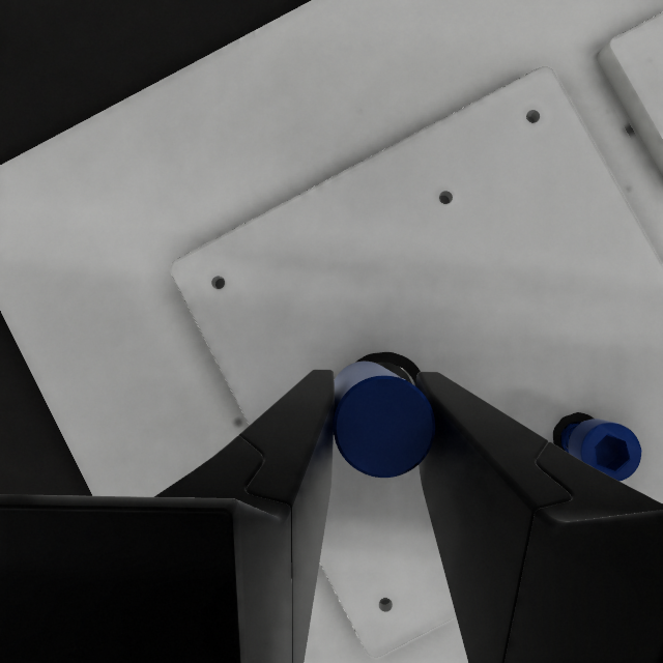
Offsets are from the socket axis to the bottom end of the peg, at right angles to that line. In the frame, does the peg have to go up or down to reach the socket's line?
It has to go down in the frame.

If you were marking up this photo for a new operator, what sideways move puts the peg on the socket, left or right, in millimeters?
Right, 4.9 mm

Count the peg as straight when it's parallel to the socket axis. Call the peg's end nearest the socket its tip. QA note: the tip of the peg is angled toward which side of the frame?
Left

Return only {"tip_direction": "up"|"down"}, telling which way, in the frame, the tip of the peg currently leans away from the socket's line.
{"tip_direction": "up"}

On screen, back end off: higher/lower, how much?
Lower, 2°
